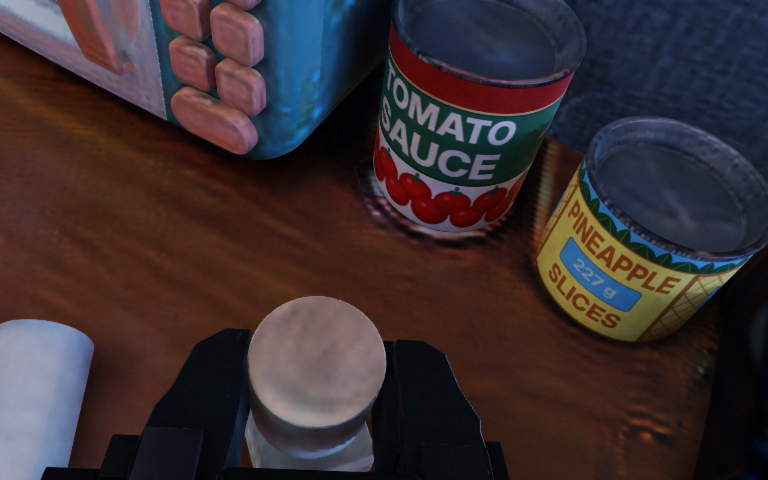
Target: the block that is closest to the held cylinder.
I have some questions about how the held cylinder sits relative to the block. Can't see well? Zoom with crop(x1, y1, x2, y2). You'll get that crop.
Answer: crop(180, 210, 450, 480)
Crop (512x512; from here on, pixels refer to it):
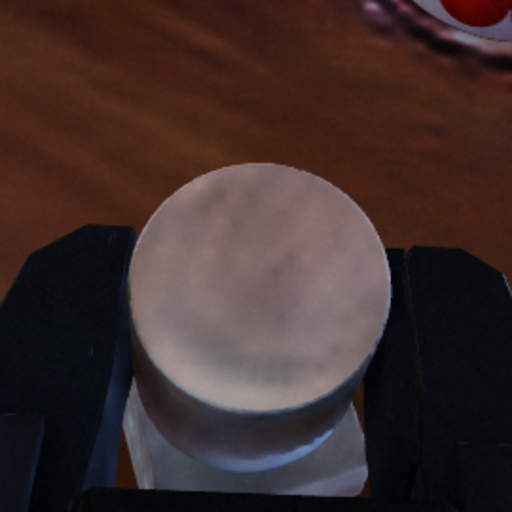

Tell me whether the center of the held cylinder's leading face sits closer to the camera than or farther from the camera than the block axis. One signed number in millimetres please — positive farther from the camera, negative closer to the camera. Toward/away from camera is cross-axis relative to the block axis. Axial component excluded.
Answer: -2.0

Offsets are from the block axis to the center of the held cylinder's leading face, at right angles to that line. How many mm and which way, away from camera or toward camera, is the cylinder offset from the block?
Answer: 2.0 mm toward the camera.

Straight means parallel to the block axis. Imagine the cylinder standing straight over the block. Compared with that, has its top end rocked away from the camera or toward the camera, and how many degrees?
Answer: Toward the camera, 5 degrees.

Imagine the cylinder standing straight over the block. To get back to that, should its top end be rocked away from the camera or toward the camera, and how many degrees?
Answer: Away from the camera, 5 degrees.

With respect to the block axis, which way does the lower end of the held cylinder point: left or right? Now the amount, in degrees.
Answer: left, 1 degree

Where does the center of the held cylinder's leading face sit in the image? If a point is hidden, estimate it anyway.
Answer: (247,357)

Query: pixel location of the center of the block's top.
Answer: (244,401)

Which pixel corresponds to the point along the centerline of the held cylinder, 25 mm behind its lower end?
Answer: (259,294)

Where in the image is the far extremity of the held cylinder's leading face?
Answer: (259,252)

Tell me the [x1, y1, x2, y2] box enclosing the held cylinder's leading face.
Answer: [133, 252, 357, 472]

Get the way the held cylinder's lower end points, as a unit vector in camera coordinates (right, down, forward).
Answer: [-0.15, 0.50, 0.85]

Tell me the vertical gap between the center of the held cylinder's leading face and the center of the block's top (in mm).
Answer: 21.6 mm

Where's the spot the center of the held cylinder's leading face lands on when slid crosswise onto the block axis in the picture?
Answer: (250,343)

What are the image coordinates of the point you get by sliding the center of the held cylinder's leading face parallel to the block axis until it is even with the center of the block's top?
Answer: (241,414)

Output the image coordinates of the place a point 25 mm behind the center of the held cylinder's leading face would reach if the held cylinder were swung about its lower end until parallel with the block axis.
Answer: (256,274)
